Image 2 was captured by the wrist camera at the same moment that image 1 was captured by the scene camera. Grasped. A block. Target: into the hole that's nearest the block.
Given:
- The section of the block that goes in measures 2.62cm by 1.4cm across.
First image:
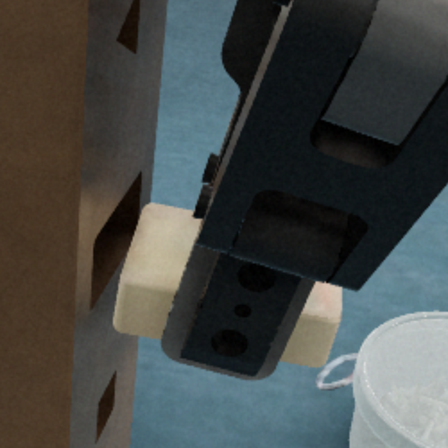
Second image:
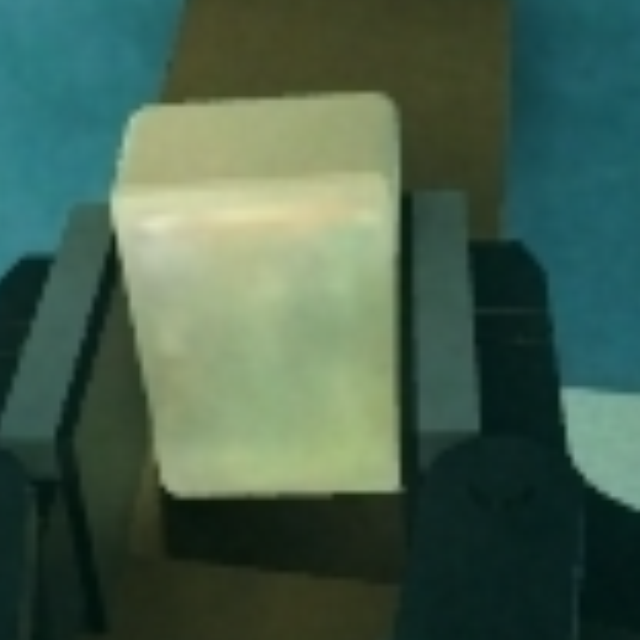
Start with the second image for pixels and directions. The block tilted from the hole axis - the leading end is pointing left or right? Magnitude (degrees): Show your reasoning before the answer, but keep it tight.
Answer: Leading end at (288, 450)
30 mm back along its center line: (261, 240)
If it were straight, that would be at (287, 256)
The difference has a component of 25.9 px left
At about 10.35 px/mm, that's 25.9 / 10.35 = 2.5 mm
Its back end leans asin(2.5 / 30) = 5° that way, so its leading end points right
Final answer: 5 deg right

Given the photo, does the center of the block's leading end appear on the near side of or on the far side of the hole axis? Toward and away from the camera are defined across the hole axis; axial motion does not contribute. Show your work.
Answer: The second image: leading end at (288, 450), hole at (273, 501)
The first image: leading end at (126, 261), hole at (117, 237)
Let g be the gap along the axis, d the offset away from the second image's camera, and s the offset to the right in the second image
s ≈ 1.6 mm
In the second image it looks 5.2 mm out along the axis: 0.58 g + 0.82 d - 0.01 s = 5.2
In the first image it looks 2.8 mm out along the axis: 0.97 g + 0.16 d - 0.17 s = 2.8
Solving: g = 2.4 mm, d = 4.7 mm
Final answer: Far side

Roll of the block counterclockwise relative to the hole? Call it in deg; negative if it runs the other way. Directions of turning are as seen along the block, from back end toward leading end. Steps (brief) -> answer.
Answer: Across its leading end, its midline runs from (171, 451) to (407, 449)
Matched to the hole, that would run from (172, 444) to (407, 456)
So it's rolled about 4° counterclockwise
Final answer: 4

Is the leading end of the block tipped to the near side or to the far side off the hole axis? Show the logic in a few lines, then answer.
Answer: If it were straight, the block would be seen about 37° from end-on
It's seen about 41° from end-on
Its back end leans 41 - 37 = 4° to the far side, so its leading end points to the near side
Final answer: Near side

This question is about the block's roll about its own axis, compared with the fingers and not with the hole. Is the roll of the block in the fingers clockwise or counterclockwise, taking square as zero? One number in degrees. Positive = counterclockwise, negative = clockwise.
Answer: 0
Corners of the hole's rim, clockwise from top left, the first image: (142, 168), (137, 234), (89, 313), (93, 239)
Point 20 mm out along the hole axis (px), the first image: (216, 256)
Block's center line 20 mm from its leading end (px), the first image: (225, 280)
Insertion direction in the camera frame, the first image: [-0.98, -0.20, -0.06]
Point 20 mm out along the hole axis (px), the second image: (272, 378)
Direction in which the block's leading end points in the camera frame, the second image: [0.11, 0.83, 0.54]
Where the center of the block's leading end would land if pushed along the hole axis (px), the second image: (288, 464)
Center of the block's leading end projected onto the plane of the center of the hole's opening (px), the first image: (114, 259)
